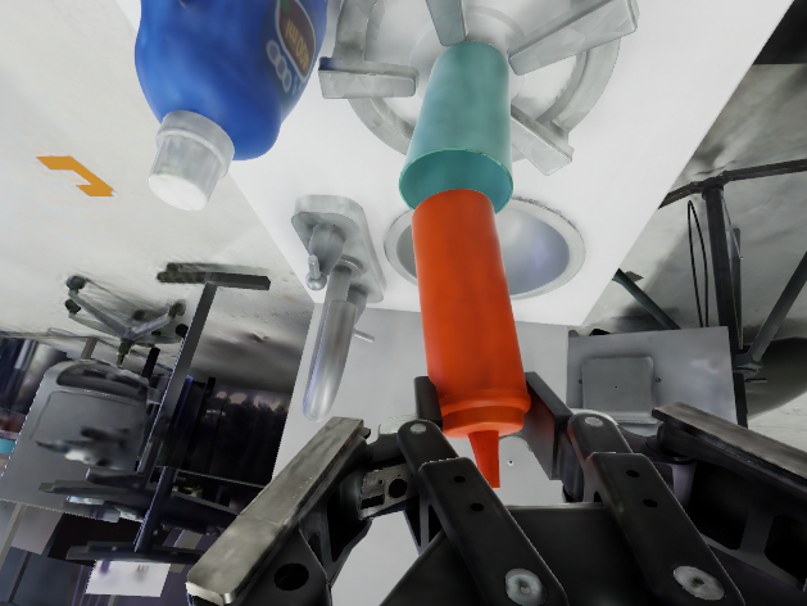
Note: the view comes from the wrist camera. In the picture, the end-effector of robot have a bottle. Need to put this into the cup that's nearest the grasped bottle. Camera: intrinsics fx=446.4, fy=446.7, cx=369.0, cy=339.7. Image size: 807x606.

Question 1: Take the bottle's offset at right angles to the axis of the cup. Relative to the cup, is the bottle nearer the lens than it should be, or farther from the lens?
Farther
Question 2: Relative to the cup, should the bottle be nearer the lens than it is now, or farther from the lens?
Nearer
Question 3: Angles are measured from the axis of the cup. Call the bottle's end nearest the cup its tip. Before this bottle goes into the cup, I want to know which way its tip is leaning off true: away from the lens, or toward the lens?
Away from the lens
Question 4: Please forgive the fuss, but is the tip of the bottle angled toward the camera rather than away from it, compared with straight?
No
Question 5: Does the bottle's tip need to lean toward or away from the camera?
It needs to lean toward the camera.
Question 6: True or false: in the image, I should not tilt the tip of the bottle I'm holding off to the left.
True
